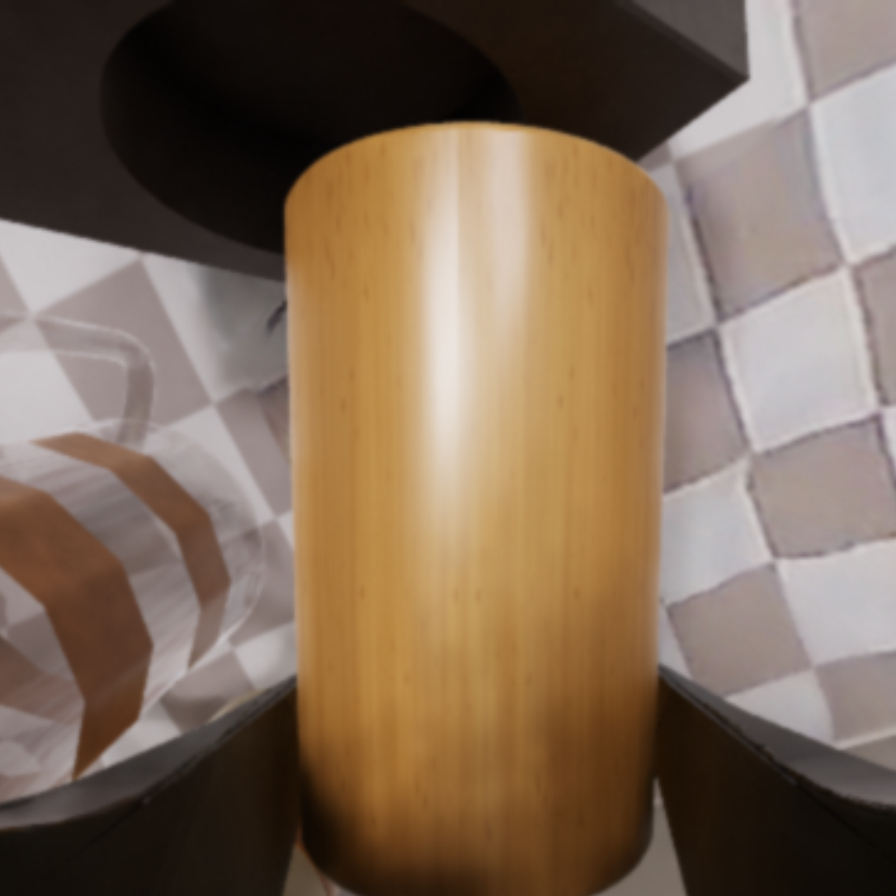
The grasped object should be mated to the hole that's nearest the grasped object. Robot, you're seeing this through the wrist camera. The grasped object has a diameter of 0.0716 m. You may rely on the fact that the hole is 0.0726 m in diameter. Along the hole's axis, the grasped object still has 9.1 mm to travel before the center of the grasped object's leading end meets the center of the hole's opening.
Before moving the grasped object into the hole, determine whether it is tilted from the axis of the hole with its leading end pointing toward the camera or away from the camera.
Toward
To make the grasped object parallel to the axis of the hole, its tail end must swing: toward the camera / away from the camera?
Toward
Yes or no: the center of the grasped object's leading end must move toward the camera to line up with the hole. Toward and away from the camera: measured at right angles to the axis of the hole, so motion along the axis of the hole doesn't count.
Yes
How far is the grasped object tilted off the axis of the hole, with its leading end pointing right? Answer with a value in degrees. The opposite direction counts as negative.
3.0
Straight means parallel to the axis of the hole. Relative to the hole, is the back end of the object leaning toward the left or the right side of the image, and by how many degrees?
Toward the left side, 3.0 degrees
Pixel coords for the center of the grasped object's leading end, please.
(478, 226)
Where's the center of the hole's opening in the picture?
(330, 162)
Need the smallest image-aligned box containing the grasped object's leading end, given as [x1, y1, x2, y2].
[287, 116, 667, 290]
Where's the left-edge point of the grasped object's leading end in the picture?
(290, 217)
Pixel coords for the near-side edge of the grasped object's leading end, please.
(496, 116)
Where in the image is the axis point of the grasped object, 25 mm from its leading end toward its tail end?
(478, 360)
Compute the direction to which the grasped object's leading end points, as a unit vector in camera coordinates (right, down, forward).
[0.00, -1.00, -0.10]
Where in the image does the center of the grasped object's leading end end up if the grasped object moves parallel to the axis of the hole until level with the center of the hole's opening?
(476, 179)
